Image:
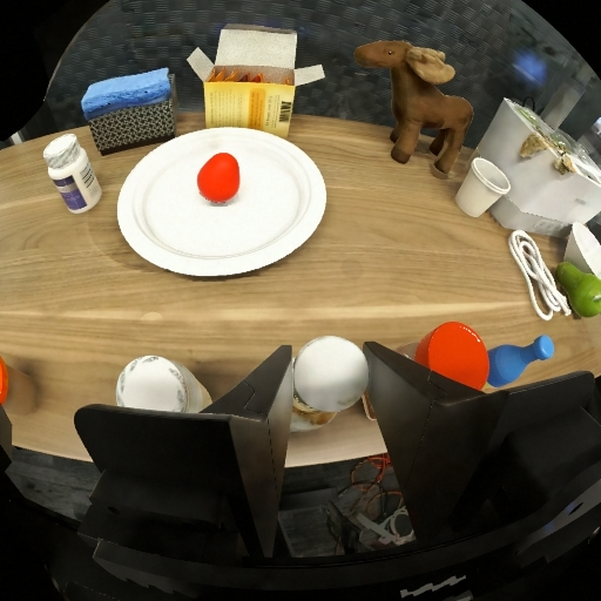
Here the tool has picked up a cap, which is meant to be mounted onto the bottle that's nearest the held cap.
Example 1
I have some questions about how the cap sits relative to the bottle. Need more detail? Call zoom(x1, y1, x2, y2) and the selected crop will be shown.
zoom(260, 330, 380, 450)
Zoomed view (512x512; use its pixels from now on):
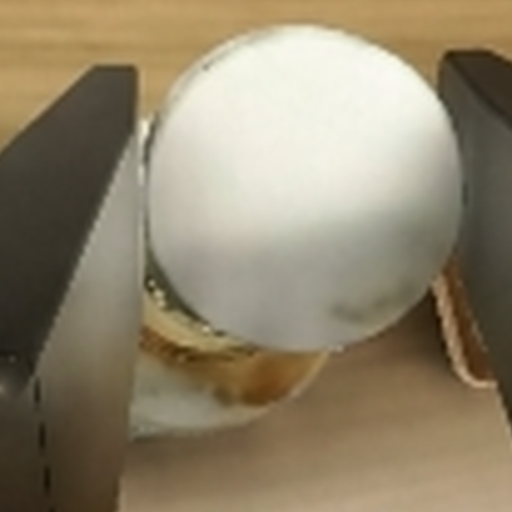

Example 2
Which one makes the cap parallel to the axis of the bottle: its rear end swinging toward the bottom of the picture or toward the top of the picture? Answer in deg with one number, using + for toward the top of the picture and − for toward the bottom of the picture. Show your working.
Leading end at (293, 180)
10 mm back along its center line: (304, 195)
If it were straight, that would be at (323, 155)
The difference has a component of 38.8 px toward the bottom of the picture
At about 12.1 px/mm, that's 38.8 / 12.1 = 3.2 mm
Its rear end leans asin(3.2 / 10) = 19° that way, so its leading end points toward the top of the picture
Answer: 19

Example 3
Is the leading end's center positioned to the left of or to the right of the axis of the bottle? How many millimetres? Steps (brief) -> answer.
Leading end at (293, 180), bottle at (228, 240)
Gap along the axis ≈ 30.4 mm
Pushed straight on, it lands at (226, 237)
Its miss has a component of 1.9 px to the left
Scale that way ≈ 8.85 px/mm
Offset = 1.9 / 8.85 = 0.2 mm
Answer: Left, 0.2 mm

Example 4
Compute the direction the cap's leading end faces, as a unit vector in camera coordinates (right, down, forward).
[0.00, 0.12, 0.99]
